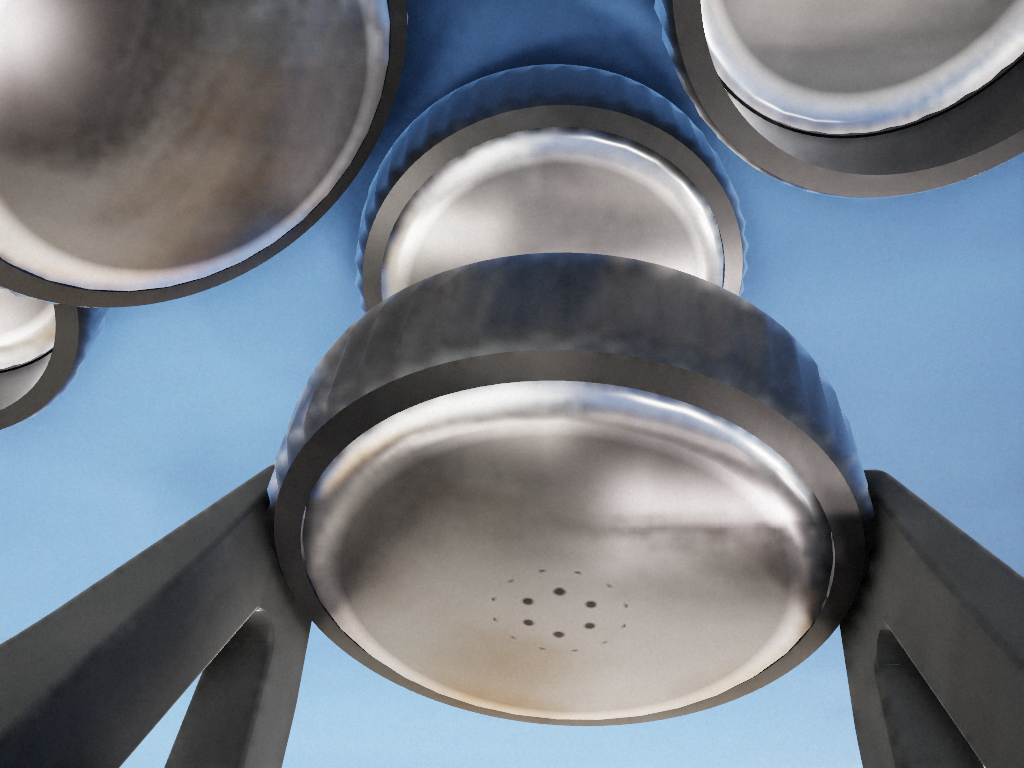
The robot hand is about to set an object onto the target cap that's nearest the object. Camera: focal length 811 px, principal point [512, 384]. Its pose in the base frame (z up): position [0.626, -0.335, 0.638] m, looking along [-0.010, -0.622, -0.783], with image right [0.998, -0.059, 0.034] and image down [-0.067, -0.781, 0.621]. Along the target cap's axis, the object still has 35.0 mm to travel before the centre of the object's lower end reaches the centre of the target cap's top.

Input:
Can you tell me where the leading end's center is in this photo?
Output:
[564, 482]
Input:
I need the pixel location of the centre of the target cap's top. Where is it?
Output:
[554, 306]
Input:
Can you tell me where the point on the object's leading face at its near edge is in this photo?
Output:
[532, 247]
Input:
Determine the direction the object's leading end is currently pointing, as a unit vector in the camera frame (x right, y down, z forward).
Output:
[0.08, -0.63, 0.77]
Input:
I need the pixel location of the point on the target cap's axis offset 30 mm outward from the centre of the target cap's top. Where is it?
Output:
[574, 453]
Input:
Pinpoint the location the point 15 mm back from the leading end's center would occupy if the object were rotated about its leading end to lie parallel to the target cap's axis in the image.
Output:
[578, 599]
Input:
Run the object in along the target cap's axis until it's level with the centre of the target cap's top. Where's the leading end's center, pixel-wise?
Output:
[543, 304]
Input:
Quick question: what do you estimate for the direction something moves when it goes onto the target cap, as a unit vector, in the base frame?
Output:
[0.00, 0.00, -1.00]
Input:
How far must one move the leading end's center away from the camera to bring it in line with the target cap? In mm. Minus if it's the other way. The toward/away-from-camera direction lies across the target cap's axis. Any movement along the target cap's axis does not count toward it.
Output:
+0.6
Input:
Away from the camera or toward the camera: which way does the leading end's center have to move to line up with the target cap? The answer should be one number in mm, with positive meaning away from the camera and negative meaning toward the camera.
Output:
+0.6
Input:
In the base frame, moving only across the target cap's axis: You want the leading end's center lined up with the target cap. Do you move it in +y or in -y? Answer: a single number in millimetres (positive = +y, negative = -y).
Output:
-0.5
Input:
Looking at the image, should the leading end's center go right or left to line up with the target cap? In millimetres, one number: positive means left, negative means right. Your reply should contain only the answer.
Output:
-1.5
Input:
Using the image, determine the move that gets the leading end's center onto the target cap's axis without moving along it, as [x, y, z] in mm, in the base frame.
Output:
[1.6, -0.5, 0.0]
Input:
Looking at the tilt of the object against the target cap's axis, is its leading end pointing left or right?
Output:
Right
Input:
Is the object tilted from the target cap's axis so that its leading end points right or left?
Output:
Right
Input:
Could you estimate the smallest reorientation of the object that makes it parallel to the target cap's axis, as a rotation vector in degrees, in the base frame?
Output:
[-1, 6, 0]
